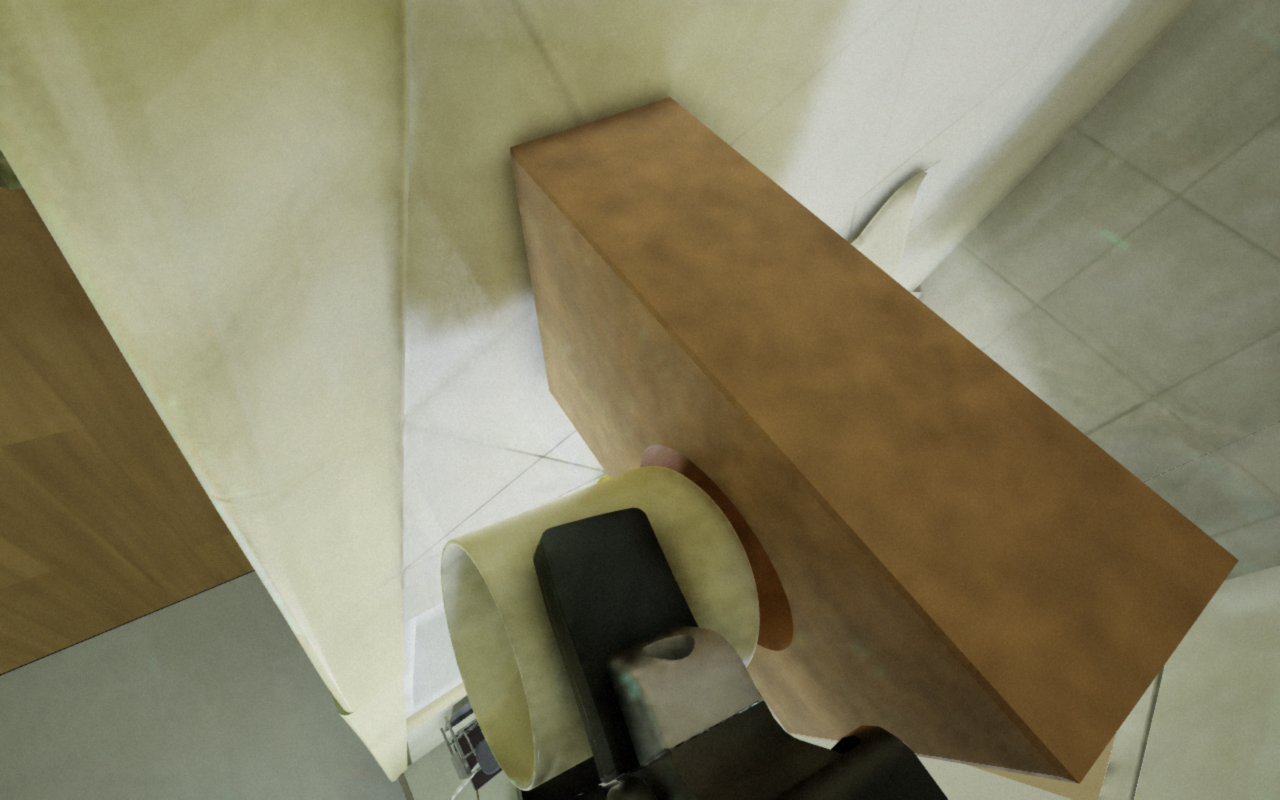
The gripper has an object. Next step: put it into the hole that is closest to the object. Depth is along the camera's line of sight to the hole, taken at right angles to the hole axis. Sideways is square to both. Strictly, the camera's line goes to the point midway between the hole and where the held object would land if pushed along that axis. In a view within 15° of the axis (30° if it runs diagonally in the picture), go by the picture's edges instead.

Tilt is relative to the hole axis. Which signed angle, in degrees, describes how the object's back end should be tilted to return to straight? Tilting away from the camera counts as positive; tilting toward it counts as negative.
+20°

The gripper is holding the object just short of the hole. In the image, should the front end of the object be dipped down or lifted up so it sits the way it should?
up
